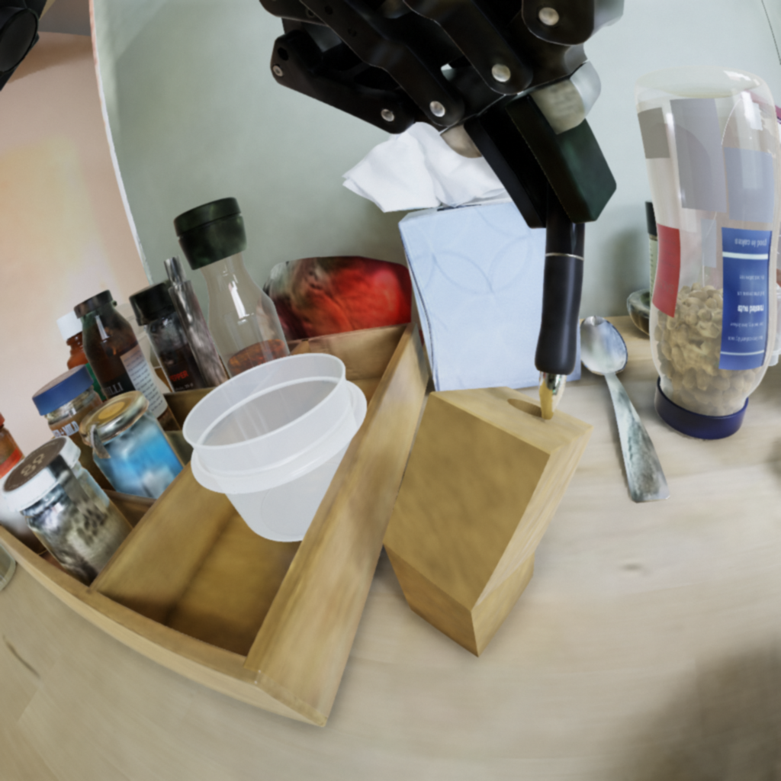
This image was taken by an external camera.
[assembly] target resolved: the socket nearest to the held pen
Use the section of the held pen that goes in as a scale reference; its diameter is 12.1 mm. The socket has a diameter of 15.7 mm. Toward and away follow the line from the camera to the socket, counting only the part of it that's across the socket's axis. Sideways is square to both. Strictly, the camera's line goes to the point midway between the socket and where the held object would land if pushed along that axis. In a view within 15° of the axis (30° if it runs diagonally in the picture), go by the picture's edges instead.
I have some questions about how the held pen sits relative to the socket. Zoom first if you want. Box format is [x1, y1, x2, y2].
[440, 240, 660, 460]
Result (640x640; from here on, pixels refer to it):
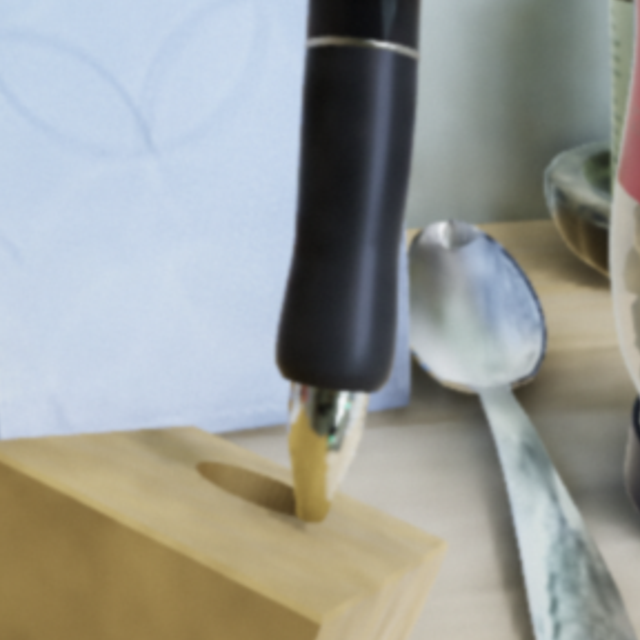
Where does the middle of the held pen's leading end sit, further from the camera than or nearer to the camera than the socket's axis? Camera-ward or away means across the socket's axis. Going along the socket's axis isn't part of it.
nearer
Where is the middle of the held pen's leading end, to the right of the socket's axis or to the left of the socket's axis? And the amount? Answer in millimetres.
6 mm right
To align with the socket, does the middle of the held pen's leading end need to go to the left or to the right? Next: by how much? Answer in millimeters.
6 mm left
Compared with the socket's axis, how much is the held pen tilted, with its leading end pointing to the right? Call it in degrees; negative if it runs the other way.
12
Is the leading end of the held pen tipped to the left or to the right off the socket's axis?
right
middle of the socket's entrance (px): [261, 489]
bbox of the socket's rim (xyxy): [195, 461, 326, 519]
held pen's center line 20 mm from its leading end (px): [338, 322]
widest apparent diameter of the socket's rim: 140 px
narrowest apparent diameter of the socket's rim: 31 px
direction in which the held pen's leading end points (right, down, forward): [-0.06, 0.97, 0.22]
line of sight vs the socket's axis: 78°
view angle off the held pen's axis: 76°
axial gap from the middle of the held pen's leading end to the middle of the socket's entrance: 1 mm
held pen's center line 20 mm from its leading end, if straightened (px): [377, 331]
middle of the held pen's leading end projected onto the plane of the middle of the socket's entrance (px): [306, 530]
